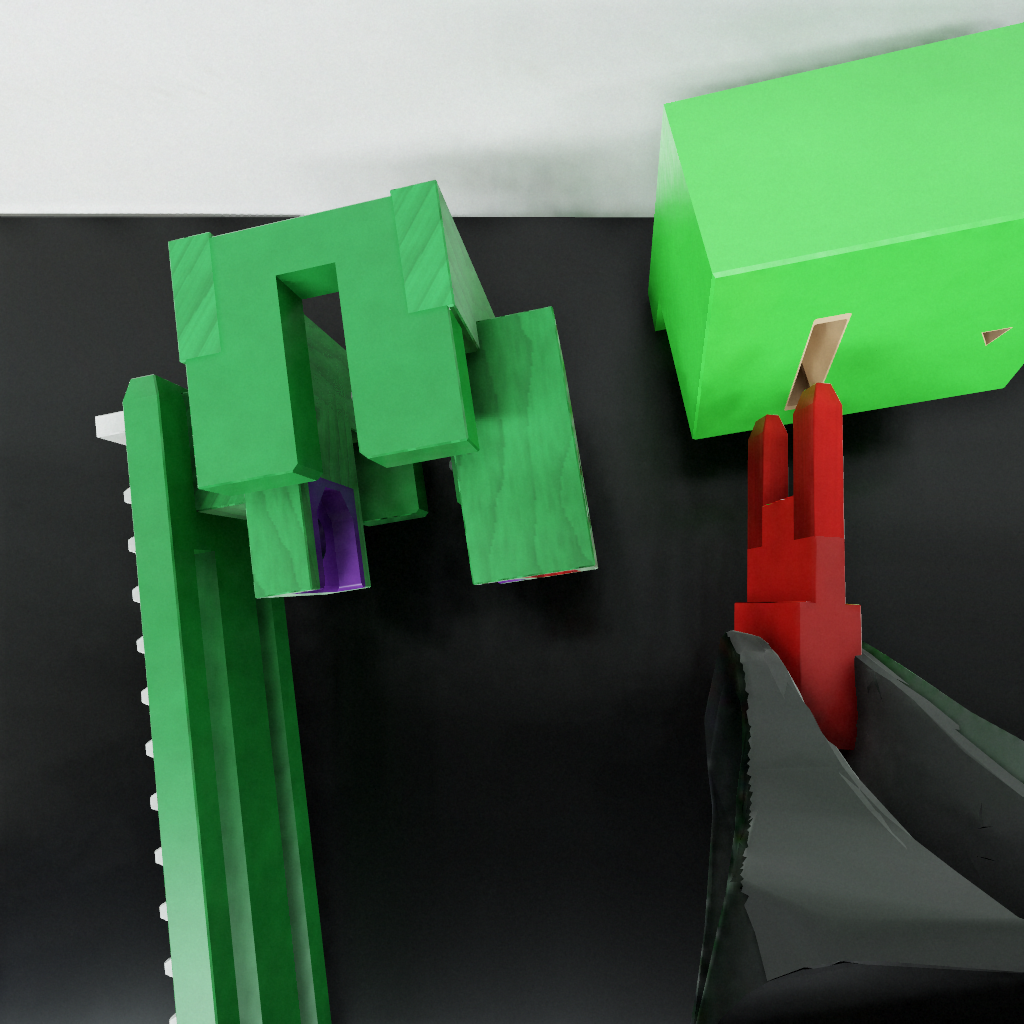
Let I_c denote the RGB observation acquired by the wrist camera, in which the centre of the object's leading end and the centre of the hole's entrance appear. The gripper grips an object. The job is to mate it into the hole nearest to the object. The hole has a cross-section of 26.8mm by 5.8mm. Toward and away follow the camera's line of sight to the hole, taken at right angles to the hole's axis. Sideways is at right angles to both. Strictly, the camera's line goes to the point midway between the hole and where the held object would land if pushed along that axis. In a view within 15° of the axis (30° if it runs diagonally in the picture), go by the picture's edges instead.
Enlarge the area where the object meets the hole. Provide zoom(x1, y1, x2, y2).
zoom(434, 100, 1024, 690)
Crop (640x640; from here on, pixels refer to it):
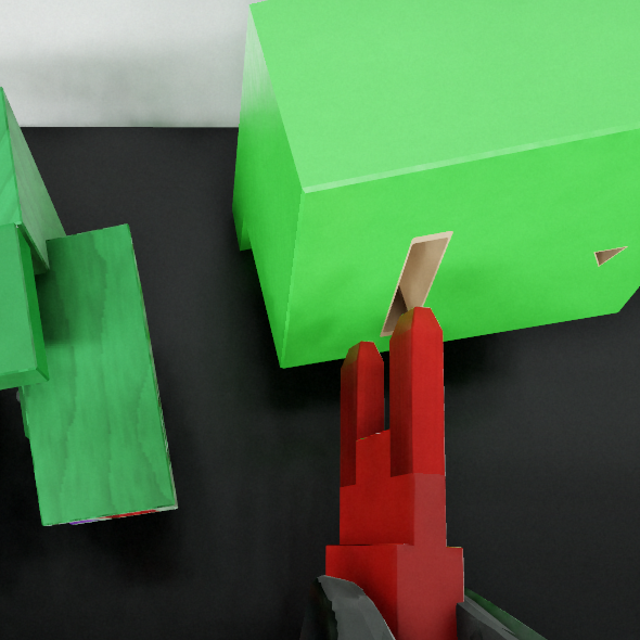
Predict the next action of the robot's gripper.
Swing the object's rear end 15.6° right and 11.2° towards the camera, pivoting on its leading end. Turn it 13.8° counterclockwise, as seen from its rear end. Shift the object 5.9 mm right and 9.3 mm away from the camera. Then slide it straight in.
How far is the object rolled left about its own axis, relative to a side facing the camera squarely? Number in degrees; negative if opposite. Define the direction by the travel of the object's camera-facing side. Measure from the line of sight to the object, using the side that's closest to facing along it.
-26.0
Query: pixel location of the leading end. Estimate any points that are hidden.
(386, 329)
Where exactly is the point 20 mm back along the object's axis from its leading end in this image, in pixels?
(387, 447)
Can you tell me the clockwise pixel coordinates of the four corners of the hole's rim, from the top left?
(412, 243), (449, 237), (412, 327), (382, 332)
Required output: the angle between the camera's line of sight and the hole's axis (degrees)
58.7
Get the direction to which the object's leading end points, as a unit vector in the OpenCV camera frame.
[0.05, -0.99, 0.14]
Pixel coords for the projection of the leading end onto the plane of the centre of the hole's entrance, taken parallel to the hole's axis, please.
(369, 275)
